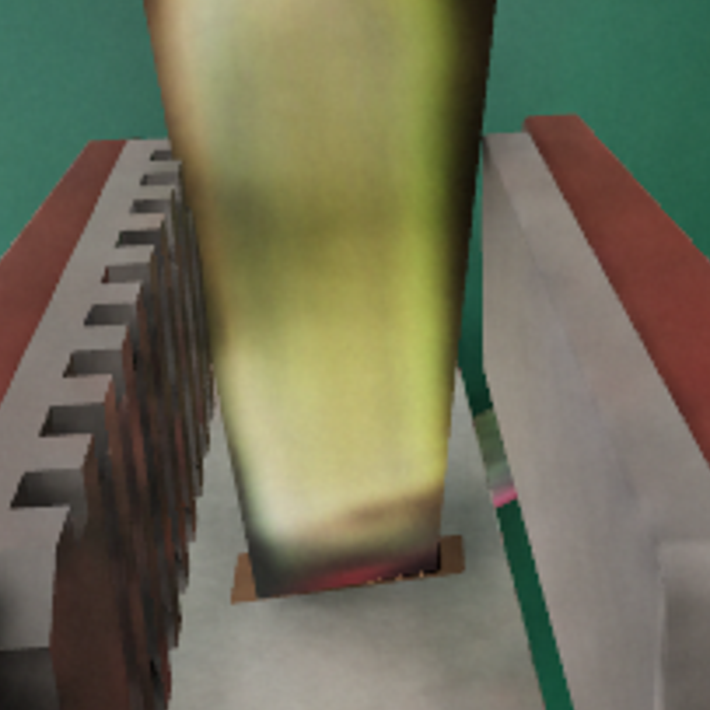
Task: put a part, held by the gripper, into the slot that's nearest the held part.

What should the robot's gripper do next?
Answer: Tilt the part's back end 21 degrees further from the camera, pivoting on its leading end. Move the part 4 mm further from the camera. Then guide it straight in.
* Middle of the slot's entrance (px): (350, 568)
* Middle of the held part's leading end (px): (348, 568)
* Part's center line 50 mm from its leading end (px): (328, 237)
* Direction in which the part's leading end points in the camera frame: [0.01, 0.74, 0.67]
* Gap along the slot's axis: 4 mm
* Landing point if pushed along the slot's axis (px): (349, 597)
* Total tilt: 21 degrees
